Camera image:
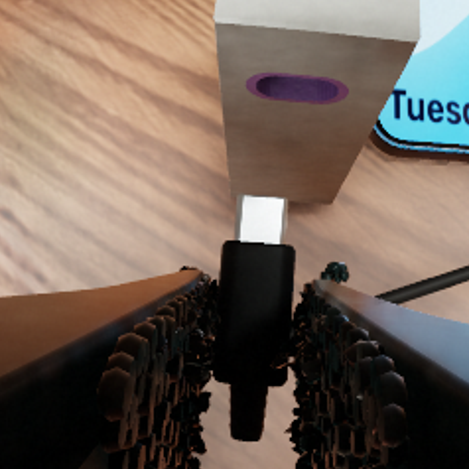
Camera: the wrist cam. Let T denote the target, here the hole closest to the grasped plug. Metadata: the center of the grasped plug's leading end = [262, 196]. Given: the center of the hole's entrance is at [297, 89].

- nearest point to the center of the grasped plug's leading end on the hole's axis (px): [290, 183]
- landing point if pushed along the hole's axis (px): [270, 109]
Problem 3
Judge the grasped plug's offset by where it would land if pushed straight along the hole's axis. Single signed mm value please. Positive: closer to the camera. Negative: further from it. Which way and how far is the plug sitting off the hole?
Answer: -8.6
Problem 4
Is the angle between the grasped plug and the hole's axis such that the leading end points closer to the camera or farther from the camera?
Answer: closer
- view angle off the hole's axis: 65°
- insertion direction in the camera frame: [0.06, -0.92, 0.38]
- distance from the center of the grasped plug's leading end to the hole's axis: 9.6 mm
